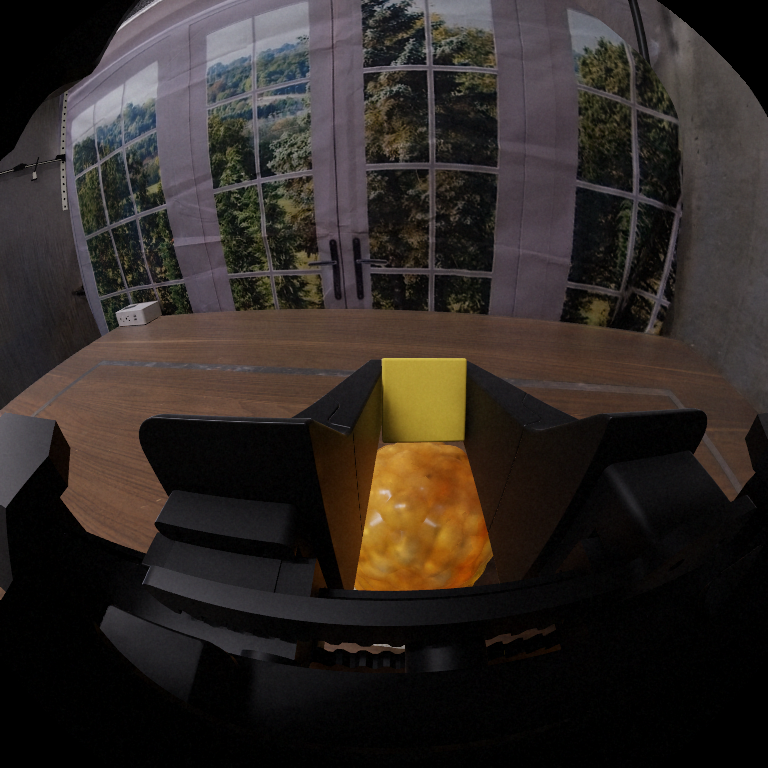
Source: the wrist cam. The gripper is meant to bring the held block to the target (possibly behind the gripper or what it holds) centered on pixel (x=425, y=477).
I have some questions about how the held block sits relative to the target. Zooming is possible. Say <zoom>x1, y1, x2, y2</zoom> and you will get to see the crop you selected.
<zoom>310, 300, 580, 570</zoom>
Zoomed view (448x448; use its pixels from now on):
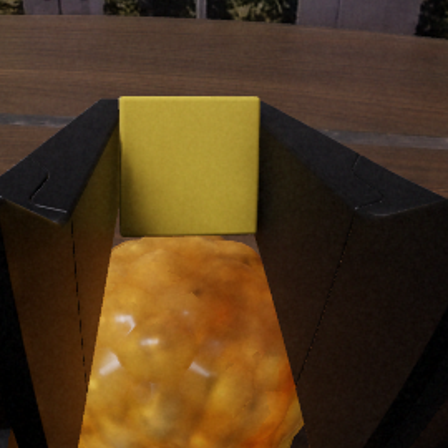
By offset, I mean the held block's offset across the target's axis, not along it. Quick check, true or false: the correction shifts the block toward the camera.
False
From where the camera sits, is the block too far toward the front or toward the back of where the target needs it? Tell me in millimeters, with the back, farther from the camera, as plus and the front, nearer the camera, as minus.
-9.2 mm
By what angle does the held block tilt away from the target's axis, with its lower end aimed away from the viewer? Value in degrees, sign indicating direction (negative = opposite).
-27
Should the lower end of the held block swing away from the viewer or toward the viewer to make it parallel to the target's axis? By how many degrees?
Away, 27°
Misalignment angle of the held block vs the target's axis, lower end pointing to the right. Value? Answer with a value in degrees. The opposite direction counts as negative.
2
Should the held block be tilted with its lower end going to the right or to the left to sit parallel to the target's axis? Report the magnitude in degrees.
Left, 2°
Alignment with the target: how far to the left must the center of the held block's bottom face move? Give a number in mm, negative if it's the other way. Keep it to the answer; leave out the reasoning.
-3.1
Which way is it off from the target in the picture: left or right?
Left
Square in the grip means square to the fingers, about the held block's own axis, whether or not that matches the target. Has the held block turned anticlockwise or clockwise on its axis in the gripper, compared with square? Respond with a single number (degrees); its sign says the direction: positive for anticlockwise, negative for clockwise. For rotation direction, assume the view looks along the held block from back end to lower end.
2
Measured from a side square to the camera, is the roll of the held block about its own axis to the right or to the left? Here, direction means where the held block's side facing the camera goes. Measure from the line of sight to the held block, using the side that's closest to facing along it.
Right
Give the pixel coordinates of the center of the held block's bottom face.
(181, 221)
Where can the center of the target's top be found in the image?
(190, 294)
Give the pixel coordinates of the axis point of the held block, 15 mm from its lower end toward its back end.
(182, 146)
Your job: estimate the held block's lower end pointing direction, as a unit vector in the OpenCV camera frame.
[0.00, 1.00, 0.07]
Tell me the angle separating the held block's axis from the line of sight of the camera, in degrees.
77°
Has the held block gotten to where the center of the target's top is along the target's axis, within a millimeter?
No
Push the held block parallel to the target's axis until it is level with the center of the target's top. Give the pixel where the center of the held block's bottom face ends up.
(176, 322)
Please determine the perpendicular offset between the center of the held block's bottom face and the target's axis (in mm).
9.7 mm
